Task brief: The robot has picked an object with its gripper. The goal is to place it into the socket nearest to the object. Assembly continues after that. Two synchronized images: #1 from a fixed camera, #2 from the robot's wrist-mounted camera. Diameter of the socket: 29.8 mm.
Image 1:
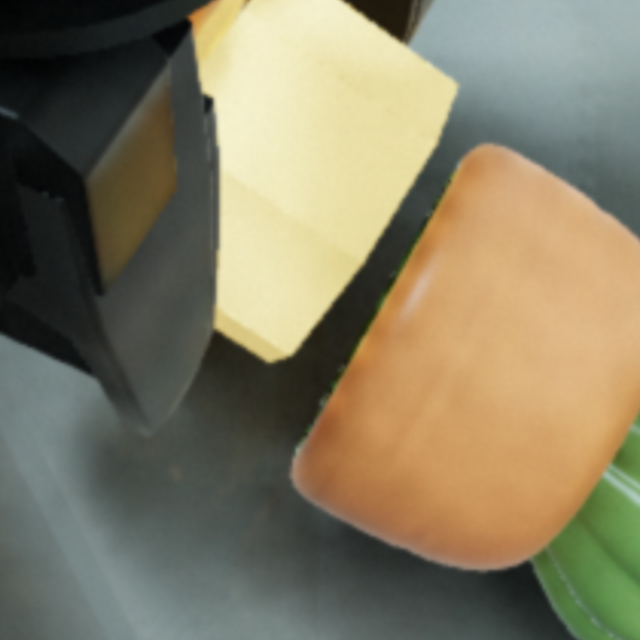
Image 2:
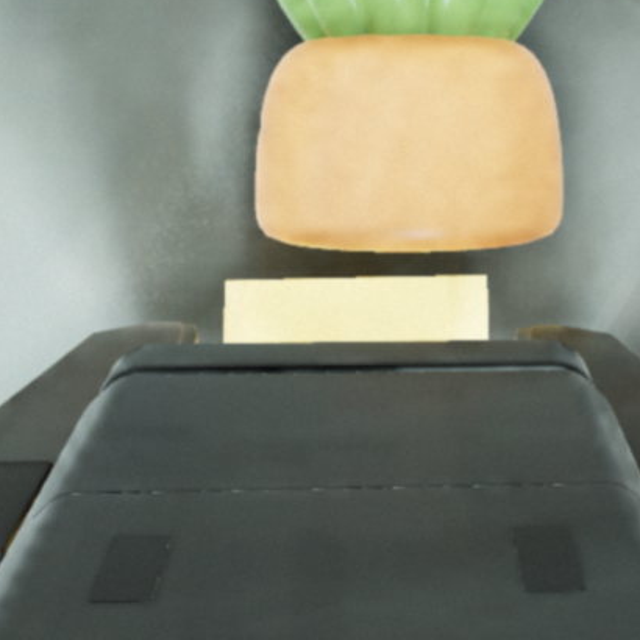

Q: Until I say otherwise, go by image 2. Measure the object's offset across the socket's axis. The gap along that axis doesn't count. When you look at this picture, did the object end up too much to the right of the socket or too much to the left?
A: left
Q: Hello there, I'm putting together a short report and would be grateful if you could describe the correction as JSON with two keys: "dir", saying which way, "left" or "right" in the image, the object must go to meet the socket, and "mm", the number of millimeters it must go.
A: {"dir": "right", "mm": 6}
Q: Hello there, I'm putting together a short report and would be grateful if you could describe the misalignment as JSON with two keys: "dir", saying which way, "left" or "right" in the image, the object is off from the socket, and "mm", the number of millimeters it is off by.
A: {"dir": "left", "mm": 6}
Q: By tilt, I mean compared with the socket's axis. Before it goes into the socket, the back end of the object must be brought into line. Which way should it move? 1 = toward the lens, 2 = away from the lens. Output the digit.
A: 2
